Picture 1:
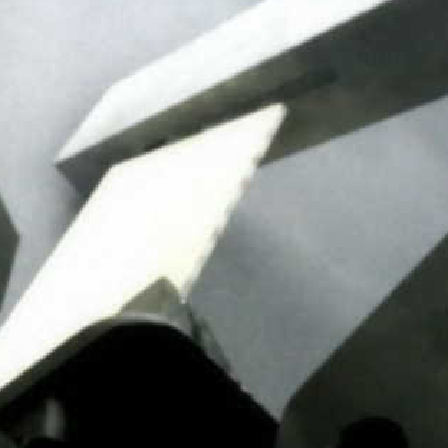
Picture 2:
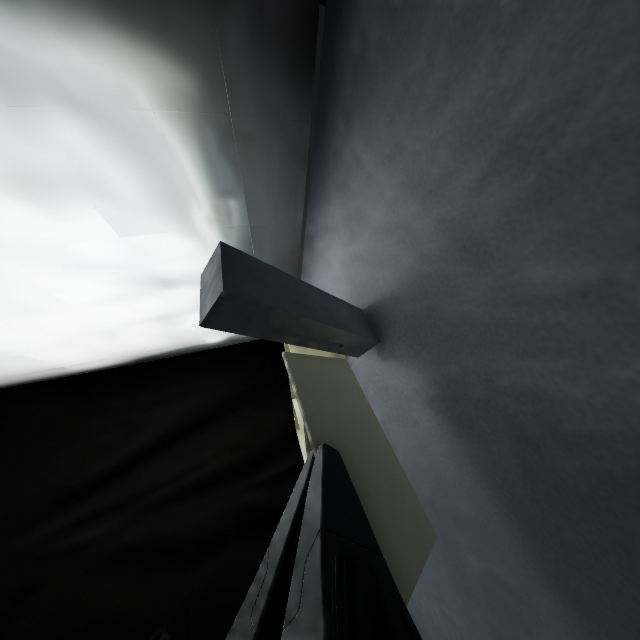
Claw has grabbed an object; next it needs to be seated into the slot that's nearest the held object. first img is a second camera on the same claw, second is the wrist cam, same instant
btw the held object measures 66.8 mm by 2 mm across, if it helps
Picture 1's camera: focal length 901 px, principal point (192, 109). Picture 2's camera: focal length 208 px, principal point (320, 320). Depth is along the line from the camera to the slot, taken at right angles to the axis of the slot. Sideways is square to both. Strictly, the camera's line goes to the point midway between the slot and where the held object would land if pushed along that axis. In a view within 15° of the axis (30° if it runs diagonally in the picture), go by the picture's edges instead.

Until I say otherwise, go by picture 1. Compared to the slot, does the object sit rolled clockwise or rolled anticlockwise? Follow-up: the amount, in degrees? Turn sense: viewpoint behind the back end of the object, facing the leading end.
1° clockwise

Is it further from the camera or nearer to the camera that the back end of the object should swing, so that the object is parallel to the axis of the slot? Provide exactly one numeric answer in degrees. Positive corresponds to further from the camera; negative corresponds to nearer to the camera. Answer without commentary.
-4

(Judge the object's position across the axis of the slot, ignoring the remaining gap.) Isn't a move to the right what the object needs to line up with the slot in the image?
Yes

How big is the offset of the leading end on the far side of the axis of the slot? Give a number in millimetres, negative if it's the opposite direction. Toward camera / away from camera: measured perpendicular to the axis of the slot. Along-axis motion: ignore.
3

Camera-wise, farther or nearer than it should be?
Farther
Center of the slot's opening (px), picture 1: (231, 117)
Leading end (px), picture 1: (191, 141)
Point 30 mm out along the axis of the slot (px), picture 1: (183, 195)
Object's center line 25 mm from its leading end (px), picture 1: (147, 212)
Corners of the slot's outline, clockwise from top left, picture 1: (142, 148), (327, 63), (339, 79), (153, 160)
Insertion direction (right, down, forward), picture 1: [0.41, -0.61, 0.67]
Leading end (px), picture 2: (318, 356)
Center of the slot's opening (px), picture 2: (312, 339)
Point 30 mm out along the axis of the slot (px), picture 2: (325, 377)
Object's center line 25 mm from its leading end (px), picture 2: (333, 389)
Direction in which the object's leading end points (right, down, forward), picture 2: [-0.37, -0.75, 0.55]
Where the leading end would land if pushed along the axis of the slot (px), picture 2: (314, 343)
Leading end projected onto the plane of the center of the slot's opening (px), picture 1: (209, 113)
